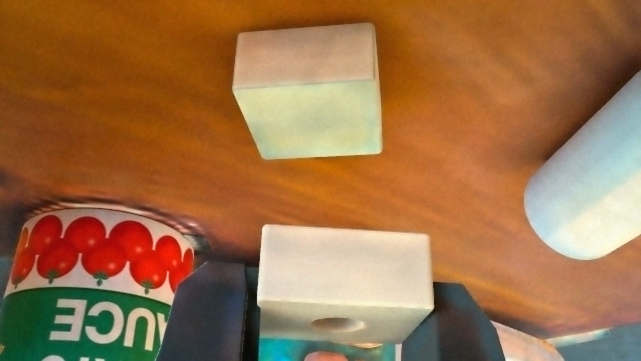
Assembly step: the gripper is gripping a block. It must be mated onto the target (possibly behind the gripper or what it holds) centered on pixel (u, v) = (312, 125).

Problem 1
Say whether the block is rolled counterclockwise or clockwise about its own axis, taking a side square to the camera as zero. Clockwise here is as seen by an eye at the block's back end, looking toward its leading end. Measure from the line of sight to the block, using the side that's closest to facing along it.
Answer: Clockwise
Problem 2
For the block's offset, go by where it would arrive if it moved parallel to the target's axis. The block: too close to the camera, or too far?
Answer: Too far
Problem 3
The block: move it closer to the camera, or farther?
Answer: Closer
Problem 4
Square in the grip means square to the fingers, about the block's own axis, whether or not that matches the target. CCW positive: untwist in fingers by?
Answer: -3°
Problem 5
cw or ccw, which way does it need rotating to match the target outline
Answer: ccw
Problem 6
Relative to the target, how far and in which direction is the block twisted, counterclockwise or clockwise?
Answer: It's twisted 12° clockwise.
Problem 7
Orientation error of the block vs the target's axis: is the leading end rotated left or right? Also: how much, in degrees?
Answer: 1 degree right
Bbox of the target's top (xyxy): [230, 79, 382, 161]
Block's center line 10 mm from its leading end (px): (338, 302)
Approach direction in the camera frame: [0.02, -0.89, 0.46]
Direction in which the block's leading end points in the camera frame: [0.03, -0.89, 0.46]
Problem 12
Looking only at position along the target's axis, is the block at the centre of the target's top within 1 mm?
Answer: No
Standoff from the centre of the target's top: 29 mm
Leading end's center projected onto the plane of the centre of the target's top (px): (339, 136)
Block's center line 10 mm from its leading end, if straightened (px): (338, 302)
